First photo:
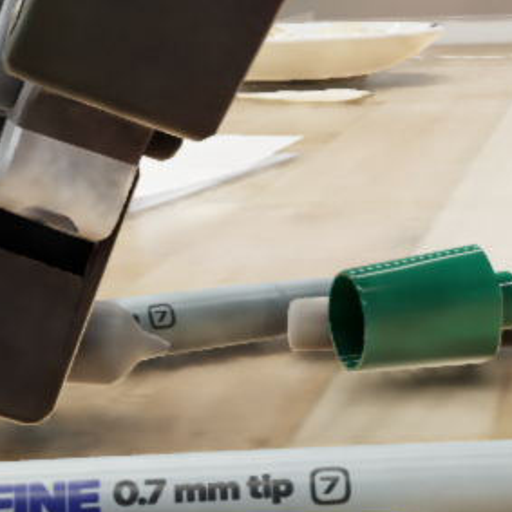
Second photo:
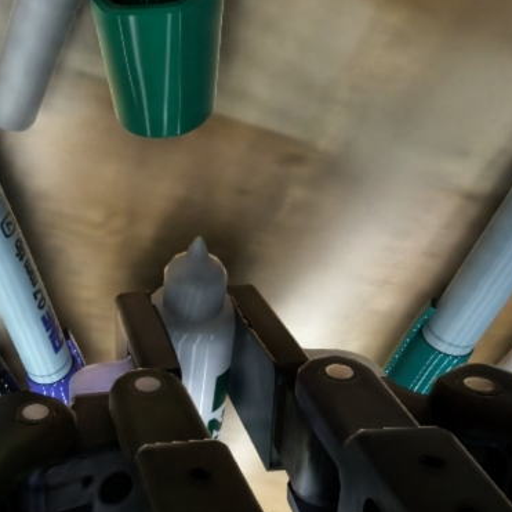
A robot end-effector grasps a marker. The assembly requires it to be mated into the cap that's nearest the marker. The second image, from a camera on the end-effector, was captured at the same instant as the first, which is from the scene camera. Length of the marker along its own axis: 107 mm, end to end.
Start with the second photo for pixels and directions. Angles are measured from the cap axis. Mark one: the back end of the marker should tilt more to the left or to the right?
right
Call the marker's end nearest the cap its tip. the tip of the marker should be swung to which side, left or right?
left
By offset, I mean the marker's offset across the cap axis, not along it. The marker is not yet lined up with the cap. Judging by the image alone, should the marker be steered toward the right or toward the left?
Toward the left
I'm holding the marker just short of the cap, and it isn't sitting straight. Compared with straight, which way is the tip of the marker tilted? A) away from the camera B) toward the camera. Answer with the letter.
A
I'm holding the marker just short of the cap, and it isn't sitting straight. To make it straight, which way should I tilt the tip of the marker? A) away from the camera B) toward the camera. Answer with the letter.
B
